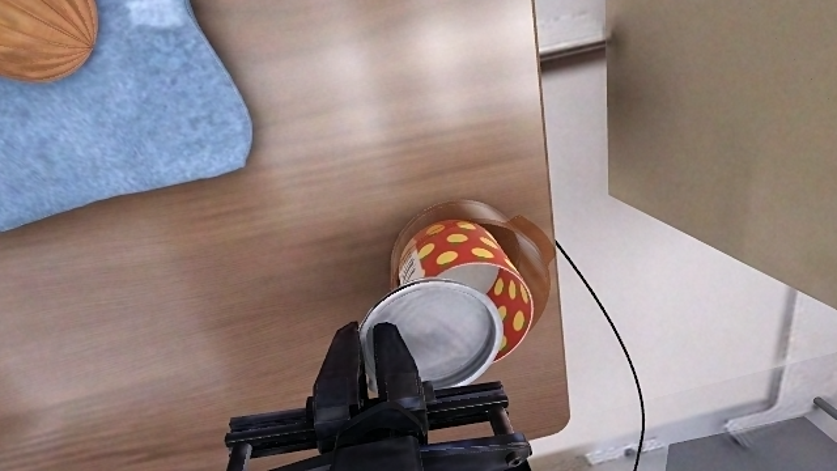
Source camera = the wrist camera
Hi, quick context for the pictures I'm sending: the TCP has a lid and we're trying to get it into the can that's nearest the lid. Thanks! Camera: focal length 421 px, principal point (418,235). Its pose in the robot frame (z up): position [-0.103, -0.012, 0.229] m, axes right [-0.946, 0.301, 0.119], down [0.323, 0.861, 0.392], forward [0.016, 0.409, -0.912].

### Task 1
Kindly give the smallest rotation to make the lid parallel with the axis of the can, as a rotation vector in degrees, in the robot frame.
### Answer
[5, 0, 0]
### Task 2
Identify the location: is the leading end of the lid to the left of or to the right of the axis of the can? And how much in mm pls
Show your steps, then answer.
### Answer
Leading end at (428,329), can at (471,319)
Gap along the axis ≈ 5.2 mm
Pushed straight in, it lands at (426,323)
Its miss has a component of 44.0 px to the left
Scale that way ≈ 2.09 px/mm
Offset = 44.0 / 2.09 = 21.1 mm
Answer: Left, 21.1 mm
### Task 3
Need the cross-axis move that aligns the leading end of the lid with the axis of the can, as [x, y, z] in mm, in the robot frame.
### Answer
[-20.9, 6.0, 0.0]
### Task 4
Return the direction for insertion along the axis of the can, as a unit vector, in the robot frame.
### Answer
[0.00, 0.00, -1.00]
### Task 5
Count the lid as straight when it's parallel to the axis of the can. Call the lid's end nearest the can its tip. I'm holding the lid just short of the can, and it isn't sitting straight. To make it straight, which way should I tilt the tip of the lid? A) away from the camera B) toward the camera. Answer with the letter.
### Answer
A
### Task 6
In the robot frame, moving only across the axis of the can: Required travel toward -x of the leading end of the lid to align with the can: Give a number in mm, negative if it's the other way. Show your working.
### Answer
Move to the right ≈ 21.0 mm, along [-1.00, 0.02, 0.00]
Move further from the camera ≈ 5.6 mm, along [0.02, 1.00, 0.00]
x: 21.0 × -1.0 + 5.6 × 0.02 = -20.9 mm
Answer: 20.9
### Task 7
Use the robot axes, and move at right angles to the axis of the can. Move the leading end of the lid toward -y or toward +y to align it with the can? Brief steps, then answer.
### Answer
Move to the right ≈ 21.0 mm, along [-1.00, 0.02, 0.00]
Move further from the camera ≈ 5.6 mm, along [0.02, 1.00, 0.00]
y: 21.0 × 0.02 + 5.6 × 1.0 = 6.0 mm
Answer: +y
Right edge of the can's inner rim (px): (531,300)
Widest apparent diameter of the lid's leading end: 126 px
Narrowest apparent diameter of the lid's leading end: 97 px
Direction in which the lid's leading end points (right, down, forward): [-0.15, -0.46, 0.87]
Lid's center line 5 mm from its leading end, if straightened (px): (429,336)
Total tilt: 5°
